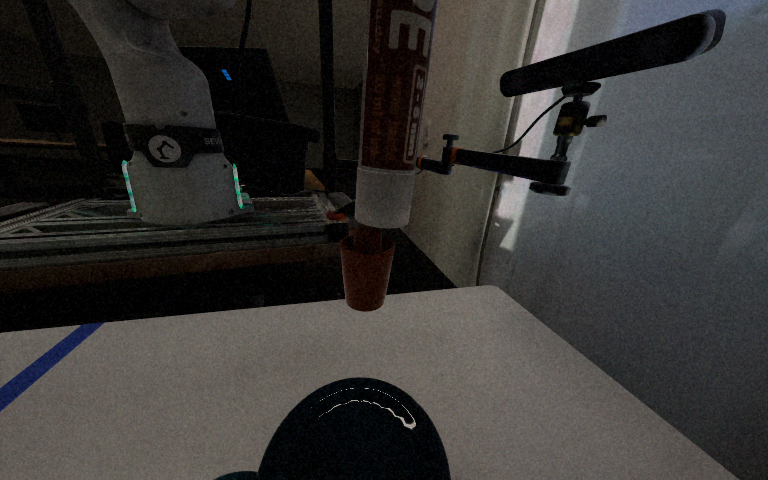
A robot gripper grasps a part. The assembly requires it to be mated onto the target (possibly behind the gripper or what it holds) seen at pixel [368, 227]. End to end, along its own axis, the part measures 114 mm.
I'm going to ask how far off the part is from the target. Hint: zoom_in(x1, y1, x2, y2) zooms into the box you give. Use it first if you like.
zoom_in(310, 120, 440, 250)
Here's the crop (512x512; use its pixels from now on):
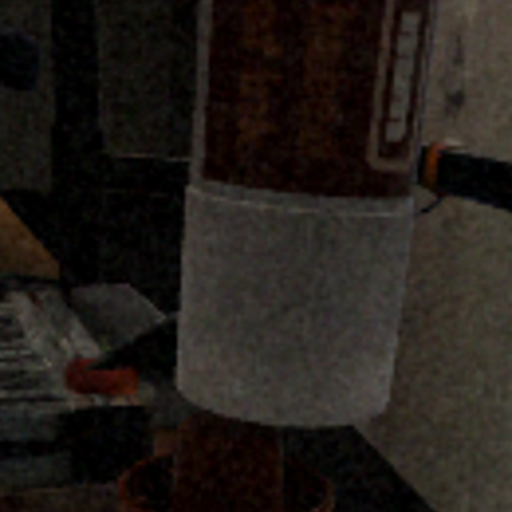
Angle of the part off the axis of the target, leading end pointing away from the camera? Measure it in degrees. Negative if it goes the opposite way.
1
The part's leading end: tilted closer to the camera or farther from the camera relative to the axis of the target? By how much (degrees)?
1 deg farther
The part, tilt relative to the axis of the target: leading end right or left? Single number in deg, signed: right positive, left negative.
-2
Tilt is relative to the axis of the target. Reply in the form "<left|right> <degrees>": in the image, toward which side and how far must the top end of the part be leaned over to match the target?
left 2
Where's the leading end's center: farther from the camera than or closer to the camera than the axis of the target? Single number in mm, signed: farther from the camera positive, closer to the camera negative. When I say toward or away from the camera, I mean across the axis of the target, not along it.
0.7
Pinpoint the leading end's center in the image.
(282, 392)
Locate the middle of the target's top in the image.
(230, 422)
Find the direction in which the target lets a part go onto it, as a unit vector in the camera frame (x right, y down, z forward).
[-0.06, 0.93, 0.36]
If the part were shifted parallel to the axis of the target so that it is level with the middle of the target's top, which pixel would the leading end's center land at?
(280, 423)
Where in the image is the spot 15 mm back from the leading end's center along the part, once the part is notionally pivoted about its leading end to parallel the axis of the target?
(293, 210)
